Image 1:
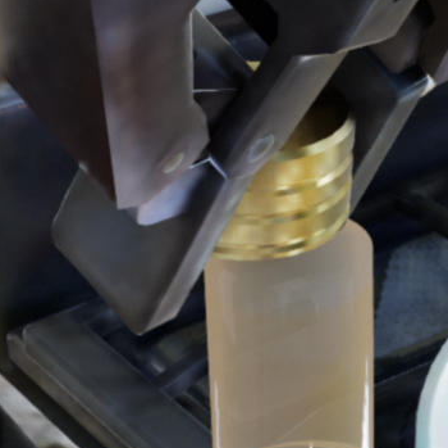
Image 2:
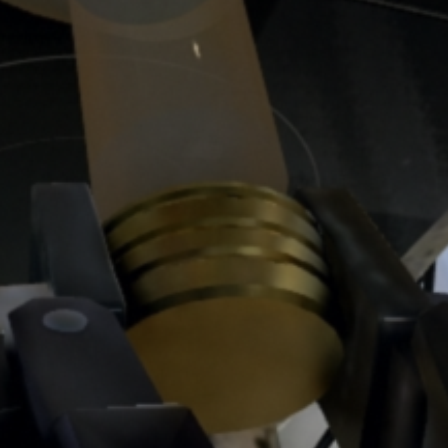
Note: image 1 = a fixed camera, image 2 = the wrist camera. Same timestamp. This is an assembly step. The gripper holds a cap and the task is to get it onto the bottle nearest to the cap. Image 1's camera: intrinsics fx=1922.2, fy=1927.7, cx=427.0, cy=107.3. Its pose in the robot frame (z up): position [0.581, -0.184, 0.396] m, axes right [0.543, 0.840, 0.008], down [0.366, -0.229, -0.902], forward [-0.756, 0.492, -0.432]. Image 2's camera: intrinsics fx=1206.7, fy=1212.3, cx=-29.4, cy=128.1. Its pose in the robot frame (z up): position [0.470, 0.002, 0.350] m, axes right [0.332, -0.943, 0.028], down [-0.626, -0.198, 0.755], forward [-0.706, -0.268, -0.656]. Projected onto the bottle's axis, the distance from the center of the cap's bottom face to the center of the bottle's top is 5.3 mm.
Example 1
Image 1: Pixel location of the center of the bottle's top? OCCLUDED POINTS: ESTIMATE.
(288, 248)
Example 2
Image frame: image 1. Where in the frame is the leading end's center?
(243, 206)
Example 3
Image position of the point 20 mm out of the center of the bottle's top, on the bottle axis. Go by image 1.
(285, 125)
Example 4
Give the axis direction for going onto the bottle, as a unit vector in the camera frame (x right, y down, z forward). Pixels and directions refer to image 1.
[-0.01, 0.90, 0.43]
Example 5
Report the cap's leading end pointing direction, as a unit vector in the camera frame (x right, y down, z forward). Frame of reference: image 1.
[-0.08, 0.89, 0.45]
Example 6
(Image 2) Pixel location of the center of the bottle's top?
(189, 195)
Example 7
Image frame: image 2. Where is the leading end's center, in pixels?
(201, 260)
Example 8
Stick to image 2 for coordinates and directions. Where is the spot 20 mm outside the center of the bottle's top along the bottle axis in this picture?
(214, 330)
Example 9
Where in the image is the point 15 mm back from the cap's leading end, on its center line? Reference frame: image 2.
(218, 359)
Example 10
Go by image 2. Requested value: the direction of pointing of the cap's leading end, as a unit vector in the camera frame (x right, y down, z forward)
[0.00, -0.71, 0.70]
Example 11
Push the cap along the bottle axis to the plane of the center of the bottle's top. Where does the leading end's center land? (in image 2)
(195, 227)
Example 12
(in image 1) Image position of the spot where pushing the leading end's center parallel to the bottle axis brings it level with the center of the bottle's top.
(245, 237)
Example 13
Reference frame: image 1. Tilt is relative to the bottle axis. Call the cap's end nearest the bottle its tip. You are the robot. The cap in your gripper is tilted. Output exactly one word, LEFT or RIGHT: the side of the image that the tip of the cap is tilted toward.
LEFT
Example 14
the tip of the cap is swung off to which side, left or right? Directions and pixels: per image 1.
left
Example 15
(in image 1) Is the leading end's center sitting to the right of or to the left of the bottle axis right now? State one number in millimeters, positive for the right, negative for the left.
-6.3
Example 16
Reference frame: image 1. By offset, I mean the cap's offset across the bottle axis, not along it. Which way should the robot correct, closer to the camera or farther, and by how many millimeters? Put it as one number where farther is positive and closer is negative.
-3.5 mm
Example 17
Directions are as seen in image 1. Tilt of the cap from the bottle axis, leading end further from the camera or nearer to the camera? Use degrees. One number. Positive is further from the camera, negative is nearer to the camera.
1
